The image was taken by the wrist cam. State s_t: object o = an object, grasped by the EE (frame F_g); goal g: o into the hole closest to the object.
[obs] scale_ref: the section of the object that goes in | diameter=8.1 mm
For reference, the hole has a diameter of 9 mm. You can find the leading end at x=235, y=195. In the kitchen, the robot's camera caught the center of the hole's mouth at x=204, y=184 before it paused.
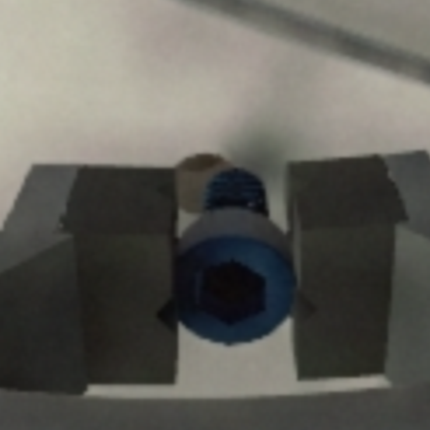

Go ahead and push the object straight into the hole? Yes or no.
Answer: No. Tilt the object's tail end 6 deg right and 7 deg to the far side, pivoting on its leading end. Move the object 0.36 cm left and 0.08 cm to the near side. Then push it straight in.
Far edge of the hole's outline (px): x=211, y=213
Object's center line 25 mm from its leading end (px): x=233, y=279
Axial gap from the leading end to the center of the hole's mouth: 0.34 cm
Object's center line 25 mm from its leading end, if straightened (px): x=264, y=298
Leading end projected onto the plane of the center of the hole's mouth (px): x=232, y=184
